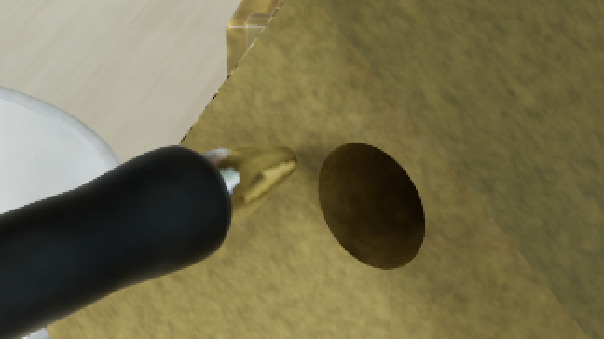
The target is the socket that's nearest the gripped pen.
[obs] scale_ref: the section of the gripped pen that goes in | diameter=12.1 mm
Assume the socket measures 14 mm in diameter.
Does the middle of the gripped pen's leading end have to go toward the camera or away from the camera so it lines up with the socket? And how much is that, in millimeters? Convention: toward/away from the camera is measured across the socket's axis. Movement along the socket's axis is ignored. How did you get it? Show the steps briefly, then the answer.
Leading end at x=288, y=158, socket at x=370, y=207
Gap along the axis ≈ 2.1 mm
Pushed straight in, it lands at x=301, y=152
Its miss has a component of 33.3 px away from the camera
Scale that way ≈ 6.66 px/mm
Offset = 33.3 / 6.66 = 5.0 mm
Answer: Toward, 5.0 mm

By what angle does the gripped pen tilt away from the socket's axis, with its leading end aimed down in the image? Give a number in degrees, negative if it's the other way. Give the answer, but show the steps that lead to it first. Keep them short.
Leading end at x=288, y=158
30 mm back along its center line: x=77, y=247
If it were straight, that would be at x=80, y=271
The difference has a component of 21.8 px up in the image
At about 10.54 px/mm, that's 21.8 / 10.54 = 2.1 mm
Its rear end leans asin(2.1 / 30) = 4° that way, so its leading end points down in the image
Answer: +4

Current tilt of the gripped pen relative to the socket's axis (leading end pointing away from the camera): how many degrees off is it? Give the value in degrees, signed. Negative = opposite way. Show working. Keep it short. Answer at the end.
If it were straight, the gripped pen would be seen about 48° from end-on
It's seen about 46° from end-on
Its rear end leans 48 - 46 = 2° toward the camera, so its leading end points away from the camera
Answer: +2

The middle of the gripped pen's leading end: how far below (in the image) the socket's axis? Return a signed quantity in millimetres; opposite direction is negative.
-8.5
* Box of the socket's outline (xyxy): [317, 142, 424, 269]
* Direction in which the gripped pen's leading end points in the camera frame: [0.73, -0.36, 0.58]
